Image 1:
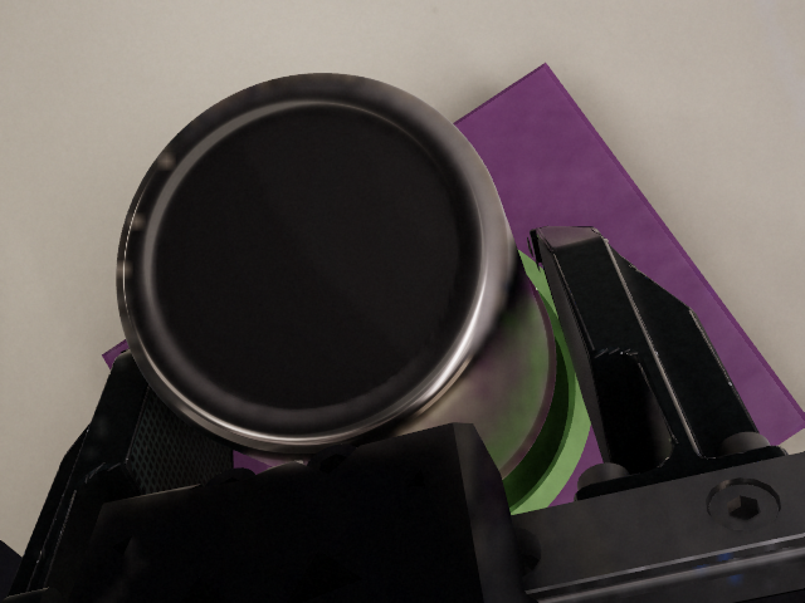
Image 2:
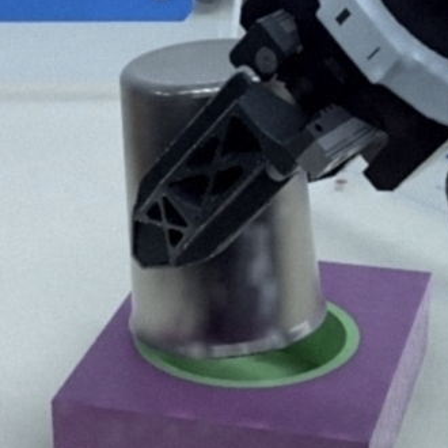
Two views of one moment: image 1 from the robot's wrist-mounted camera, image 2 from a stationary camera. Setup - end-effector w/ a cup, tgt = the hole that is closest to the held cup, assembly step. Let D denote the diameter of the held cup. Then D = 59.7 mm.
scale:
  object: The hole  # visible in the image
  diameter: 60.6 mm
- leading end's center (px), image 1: (403, 362)
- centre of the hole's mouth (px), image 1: (423, 385)
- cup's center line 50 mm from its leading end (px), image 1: (350, 305)
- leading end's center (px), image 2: (227, 314)
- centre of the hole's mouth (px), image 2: (245, 333)
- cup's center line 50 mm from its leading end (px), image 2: (213, 157)
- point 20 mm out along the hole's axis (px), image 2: (246, 273)
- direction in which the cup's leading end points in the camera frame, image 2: [0.11, 0.89, 0.45]
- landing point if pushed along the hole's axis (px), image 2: (227, 332)
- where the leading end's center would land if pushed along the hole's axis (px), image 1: (406, 365)

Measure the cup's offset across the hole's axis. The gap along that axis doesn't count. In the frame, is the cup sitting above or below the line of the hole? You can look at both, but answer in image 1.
Above

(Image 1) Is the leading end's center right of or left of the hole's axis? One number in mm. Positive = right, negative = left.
-3.5

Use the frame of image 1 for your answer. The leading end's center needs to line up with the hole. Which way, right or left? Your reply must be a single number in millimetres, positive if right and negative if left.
3.5

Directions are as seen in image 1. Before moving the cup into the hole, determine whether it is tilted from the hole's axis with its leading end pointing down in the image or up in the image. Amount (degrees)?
down, 4°

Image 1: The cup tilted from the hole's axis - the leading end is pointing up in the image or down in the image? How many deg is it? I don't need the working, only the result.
down, 4°

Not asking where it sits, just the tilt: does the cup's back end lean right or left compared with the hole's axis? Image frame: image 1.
left

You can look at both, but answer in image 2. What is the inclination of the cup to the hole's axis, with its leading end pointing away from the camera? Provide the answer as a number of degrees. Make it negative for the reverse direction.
-1

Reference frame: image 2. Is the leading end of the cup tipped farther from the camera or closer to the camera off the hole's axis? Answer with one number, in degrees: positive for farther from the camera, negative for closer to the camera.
-1
